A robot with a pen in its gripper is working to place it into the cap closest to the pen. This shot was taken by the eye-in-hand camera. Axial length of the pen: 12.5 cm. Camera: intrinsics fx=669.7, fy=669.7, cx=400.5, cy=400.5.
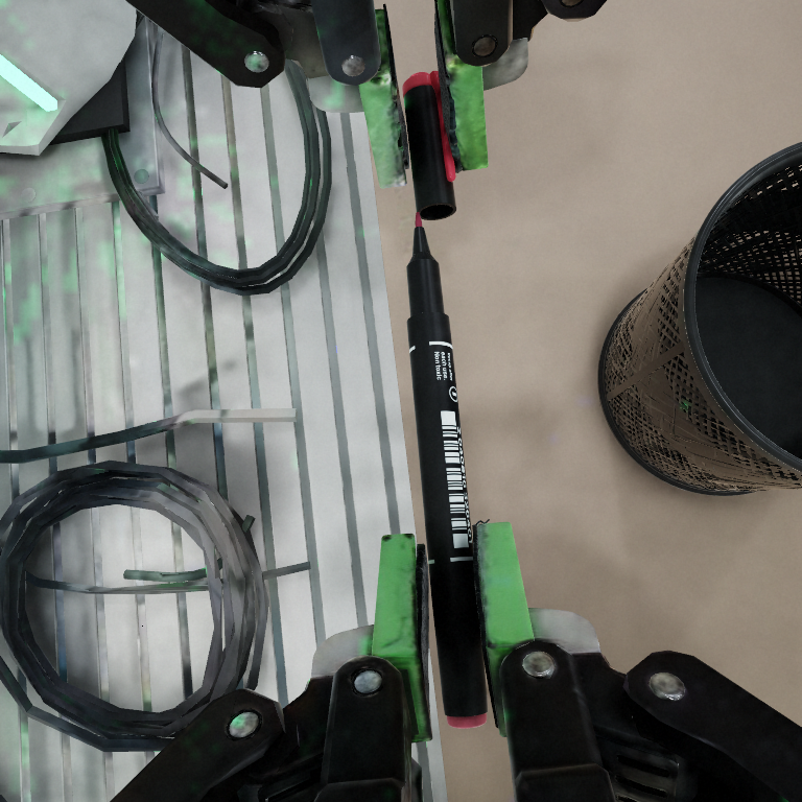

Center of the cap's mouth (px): (436, 212)
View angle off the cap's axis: 66°
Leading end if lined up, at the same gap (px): (436, 213)

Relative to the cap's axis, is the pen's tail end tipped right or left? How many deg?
Left, 1°
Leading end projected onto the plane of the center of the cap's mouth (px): (417, 210)
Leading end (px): (417, 212)

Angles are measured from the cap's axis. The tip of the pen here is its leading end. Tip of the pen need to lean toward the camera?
Yes

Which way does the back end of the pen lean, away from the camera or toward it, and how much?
Toward the camera, 8 degrees.

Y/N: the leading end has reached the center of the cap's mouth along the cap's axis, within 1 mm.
Yes
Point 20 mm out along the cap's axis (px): (445, 283)

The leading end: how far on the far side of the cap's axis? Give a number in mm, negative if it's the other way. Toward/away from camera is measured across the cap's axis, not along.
-2.5

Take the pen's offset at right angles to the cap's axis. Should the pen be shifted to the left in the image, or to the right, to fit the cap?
It should be shifted to the right.
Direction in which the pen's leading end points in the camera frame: [-0.08, -0.96, 0.27]
